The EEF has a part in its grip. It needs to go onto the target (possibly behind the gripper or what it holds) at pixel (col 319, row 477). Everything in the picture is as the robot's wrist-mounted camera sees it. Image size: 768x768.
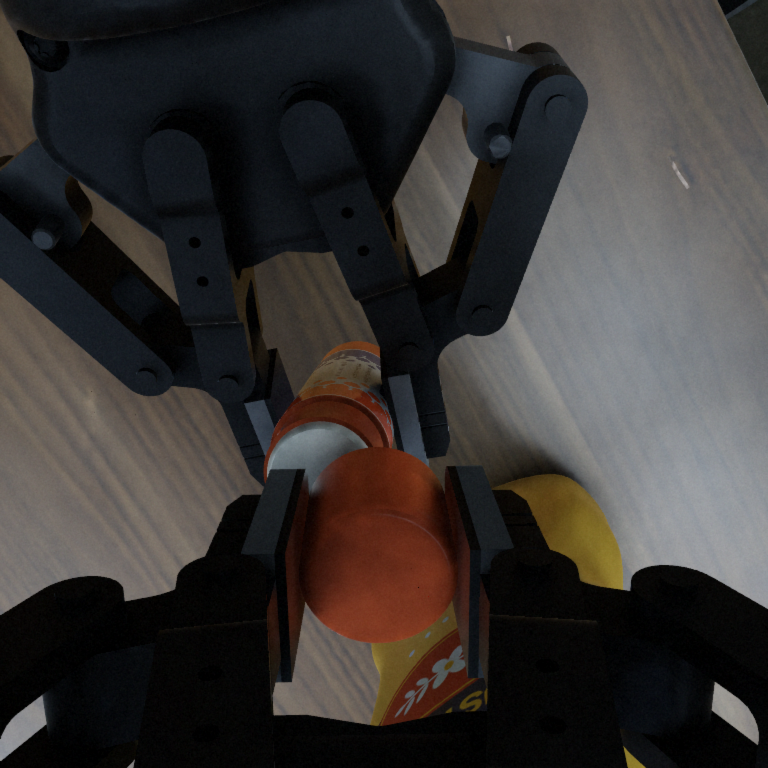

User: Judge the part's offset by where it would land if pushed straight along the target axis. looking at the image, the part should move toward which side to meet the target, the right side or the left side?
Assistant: the left side
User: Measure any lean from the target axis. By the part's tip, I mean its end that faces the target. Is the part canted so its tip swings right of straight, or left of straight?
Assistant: Left
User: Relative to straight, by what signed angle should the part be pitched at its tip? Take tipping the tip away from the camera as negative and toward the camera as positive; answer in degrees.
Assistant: -5.7°
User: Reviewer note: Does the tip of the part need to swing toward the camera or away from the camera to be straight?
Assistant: The tip needs to swing 5.7° away from the camera.
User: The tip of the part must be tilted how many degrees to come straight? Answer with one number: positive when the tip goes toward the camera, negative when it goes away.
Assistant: -5.7°
